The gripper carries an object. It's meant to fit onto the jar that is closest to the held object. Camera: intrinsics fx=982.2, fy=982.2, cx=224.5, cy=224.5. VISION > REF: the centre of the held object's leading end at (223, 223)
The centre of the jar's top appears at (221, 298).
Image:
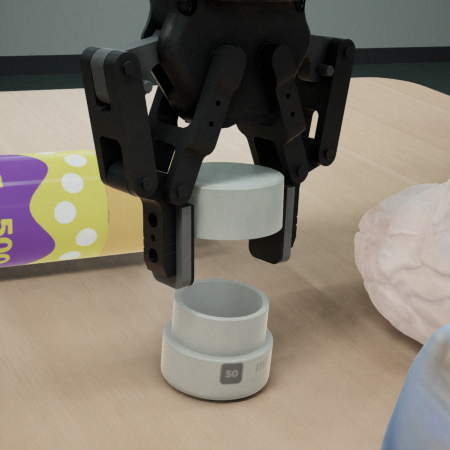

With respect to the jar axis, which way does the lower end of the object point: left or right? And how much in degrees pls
4° right

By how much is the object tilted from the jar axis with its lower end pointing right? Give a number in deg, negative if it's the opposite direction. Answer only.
4

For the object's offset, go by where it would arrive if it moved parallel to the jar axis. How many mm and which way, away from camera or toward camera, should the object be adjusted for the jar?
4.2 mm toward the camera.

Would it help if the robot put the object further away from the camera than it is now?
No

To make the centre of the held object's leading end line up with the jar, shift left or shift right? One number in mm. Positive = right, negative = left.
2.5

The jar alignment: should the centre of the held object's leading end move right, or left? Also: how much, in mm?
2.5 mm right

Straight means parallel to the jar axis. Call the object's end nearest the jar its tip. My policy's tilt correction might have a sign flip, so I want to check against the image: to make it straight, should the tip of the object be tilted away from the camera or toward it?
The tip should be tilted away from the camera.

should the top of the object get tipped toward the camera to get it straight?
yes

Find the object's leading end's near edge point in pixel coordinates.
(221, 240)

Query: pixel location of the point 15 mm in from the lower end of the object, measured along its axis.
(224, 191)

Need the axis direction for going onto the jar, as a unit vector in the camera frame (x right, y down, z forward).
[-0.09, 0.93, 0.36]

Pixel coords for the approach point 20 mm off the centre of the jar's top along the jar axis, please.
(225, 258)

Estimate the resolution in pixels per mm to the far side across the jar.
0.9

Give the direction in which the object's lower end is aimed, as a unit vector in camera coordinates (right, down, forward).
[-0.02, 0.96, 0.27]

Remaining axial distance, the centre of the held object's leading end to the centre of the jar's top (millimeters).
35.0 mm

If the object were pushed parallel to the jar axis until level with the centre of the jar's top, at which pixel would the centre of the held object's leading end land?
(216, 293)

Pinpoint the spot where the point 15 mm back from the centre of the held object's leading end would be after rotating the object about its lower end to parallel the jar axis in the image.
(226, 192)
